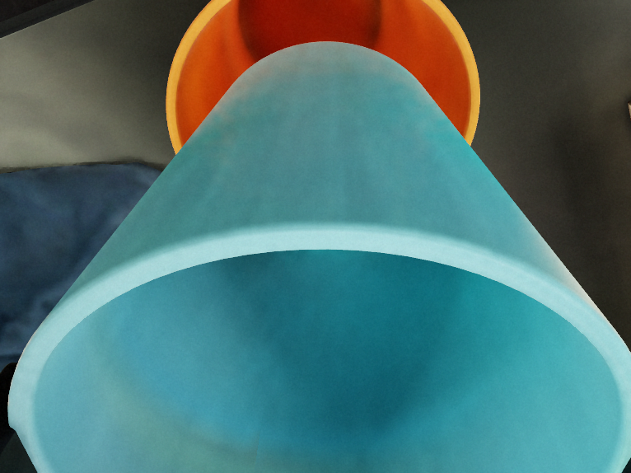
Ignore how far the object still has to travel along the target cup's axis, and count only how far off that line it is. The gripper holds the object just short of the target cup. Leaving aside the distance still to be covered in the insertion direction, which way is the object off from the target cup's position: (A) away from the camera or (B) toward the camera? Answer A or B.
A

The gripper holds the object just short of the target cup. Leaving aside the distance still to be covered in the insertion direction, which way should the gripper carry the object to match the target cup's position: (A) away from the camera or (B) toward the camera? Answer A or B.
B

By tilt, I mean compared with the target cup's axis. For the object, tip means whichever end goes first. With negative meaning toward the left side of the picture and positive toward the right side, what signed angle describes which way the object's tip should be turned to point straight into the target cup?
-4°

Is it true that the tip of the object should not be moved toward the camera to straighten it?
No

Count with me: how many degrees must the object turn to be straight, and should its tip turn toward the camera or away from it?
2 degrees, toward the camera.
